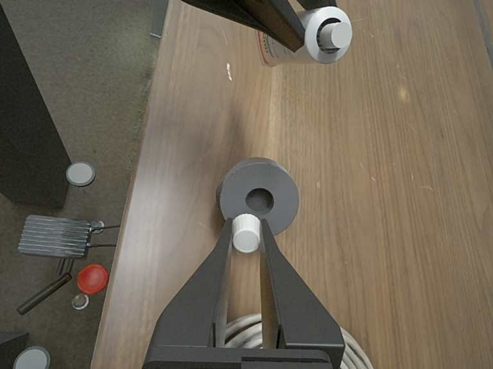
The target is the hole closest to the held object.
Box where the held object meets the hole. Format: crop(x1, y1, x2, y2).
crop(190, 150, 300, 260)
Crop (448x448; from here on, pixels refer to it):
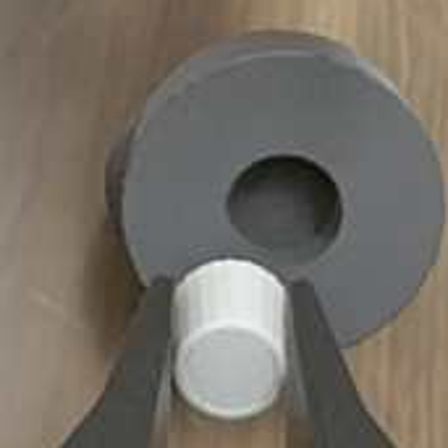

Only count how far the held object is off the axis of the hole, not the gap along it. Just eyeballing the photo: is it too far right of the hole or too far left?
It's too far left.

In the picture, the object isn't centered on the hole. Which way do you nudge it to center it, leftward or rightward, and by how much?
Rightward, 9.9 mm

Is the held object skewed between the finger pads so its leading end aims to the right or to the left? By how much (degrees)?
0°

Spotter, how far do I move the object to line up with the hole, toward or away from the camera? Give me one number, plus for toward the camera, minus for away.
+3.4 mm

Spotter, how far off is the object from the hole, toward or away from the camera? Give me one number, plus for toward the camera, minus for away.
-3.4 mm

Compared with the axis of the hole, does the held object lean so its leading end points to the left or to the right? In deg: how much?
Right, 1°

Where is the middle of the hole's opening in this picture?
(283,212)

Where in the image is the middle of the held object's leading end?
(230,314)

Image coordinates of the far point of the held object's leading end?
(237,368)

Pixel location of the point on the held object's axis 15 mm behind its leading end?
(230,364)

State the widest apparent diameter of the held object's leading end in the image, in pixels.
122 px

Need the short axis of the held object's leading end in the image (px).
110 px

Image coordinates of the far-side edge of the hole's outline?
(290,268)

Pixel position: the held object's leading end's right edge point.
(291,307)

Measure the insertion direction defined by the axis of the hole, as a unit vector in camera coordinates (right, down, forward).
[-0.02, -0.23, 0.97]

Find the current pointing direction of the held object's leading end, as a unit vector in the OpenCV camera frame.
[0.00, -0.31, 0.95]

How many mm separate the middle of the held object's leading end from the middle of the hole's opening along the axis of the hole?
35.0 mm

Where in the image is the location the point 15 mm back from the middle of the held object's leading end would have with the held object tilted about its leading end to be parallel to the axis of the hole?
(232,356)

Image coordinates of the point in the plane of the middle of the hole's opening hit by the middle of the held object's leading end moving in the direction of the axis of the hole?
(226,238)
